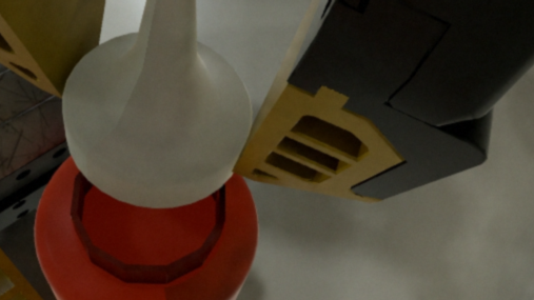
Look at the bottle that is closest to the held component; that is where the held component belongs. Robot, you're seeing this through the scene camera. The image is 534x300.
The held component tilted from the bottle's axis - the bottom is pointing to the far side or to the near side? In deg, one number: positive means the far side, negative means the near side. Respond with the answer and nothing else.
-2

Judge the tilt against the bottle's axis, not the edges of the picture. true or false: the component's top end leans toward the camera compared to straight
false
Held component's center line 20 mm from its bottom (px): (163, 77)
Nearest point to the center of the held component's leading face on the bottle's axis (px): (150, 193)
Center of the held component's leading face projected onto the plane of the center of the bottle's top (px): (157, 138)
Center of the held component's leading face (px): (157, 132)

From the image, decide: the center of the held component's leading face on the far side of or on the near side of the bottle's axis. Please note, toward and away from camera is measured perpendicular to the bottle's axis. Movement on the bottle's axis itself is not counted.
Far side

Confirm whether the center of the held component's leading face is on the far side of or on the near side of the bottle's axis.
Far side

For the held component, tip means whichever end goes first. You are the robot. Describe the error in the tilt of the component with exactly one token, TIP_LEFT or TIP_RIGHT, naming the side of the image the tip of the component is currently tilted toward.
TIP_LEFT
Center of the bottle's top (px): (150, 198)
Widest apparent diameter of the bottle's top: 156 px
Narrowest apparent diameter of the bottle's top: 139 px
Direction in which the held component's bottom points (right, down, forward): [-0.21, 0.47, 0.86]
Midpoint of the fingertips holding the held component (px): (161, 116)
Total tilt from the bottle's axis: 3°
